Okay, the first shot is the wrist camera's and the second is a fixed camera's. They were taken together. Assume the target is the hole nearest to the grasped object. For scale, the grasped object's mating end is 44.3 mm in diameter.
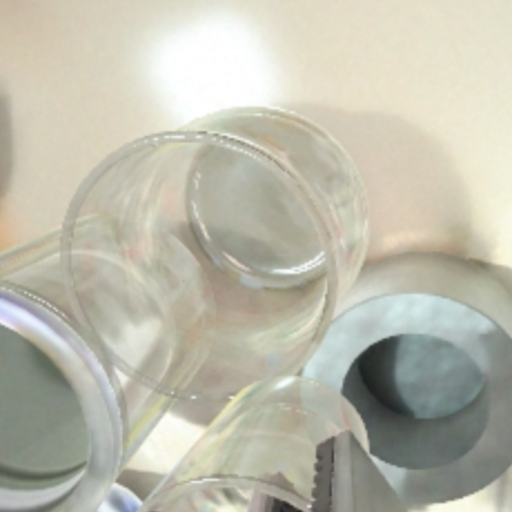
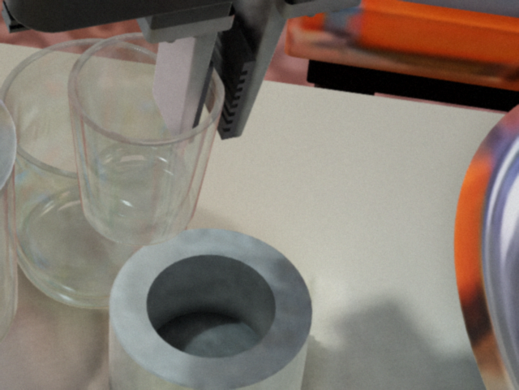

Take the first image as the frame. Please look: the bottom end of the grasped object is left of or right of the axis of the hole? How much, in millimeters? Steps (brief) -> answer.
Leading end at [294, 441], hole at [414, 403]
Gap along the axis ≈ 39.2 mm
Pushed straight in, it lands at [323, 376]
Its miss has a component of 95.6 px left
Scale that way ≈ 3.33 px/mm
Offset = 95.6 / 3.33 = 28.7 mm
=> left, 28.7 mm
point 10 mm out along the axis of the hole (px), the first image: [412, 418]
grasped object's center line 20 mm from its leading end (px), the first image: [277, 484]
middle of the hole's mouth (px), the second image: [211, 304]
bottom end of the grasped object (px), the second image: [138, 203]
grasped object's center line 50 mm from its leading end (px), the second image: [145, 99]
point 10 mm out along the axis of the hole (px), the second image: [212, 287]
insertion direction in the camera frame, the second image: [-0.07, 0.66, 0.75]
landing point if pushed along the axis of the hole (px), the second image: [136, 277]

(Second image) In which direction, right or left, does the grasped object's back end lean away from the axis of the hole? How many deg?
right, 2°

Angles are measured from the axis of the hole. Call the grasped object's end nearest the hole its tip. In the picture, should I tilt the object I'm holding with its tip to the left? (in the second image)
No
